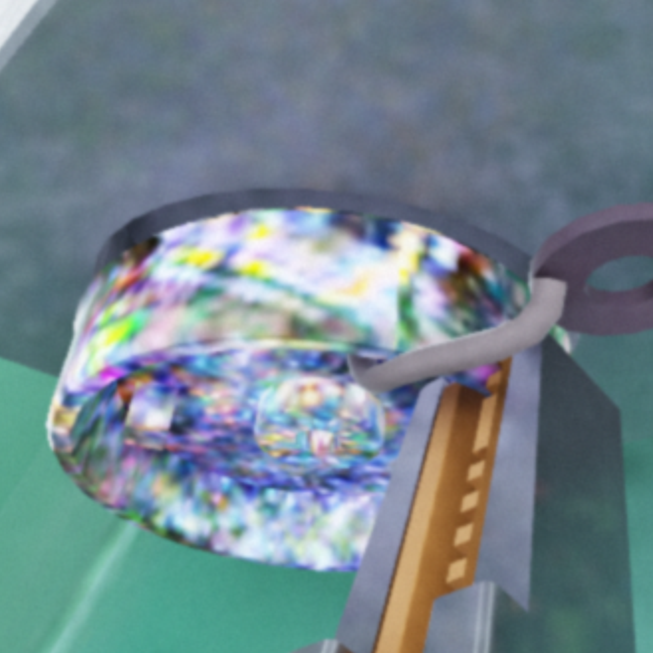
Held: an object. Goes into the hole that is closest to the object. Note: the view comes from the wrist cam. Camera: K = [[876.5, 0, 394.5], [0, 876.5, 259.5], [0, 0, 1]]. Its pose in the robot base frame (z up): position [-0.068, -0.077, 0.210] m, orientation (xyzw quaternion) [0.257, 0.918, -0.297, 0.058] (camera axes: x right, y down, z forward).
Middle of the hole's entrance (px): (336,328)
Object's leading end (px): (327,359)
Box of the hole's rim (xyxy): [94, 188, 578, 415]
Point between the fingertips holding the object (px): (517,400)
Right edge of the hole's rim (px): (569,359)
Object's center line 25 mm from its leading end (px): (309,513)
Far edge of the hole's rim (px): (324,412)
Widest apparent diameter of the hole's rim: 489 px
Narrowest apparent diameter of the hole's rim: 220 px
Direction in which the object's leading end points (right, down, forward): [0.05, -0.77, 0.63]
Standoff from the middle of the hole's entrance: 6.4 mm
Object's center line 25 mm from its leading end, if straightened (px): (304,522)
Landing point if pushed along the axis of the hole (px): (332,323)
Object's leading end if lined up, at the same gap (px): (331,364)
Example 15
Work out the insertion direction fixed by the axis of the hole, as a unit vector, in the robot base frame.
[-0.53, -0.85, 0.00]
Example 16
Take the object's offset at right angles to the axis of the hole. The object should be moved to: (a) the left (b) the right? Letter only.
b
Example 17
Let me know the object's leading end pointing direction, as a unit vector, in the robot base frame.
[-0.46, -0.88, -0.13]
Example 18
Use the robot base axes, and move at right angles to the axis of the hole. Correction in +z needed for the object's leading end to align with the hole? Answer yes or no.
No
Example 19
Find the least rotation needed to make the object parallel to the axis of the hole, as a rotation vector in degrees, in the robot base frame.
[-6, 4, -4]
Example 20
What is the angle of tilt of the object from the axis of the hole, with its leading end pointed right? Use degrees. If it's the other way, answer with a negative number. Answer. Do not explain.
-1
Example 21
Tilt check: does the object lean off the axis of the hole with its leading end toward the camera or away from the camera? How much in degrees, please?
Away, 9 deg
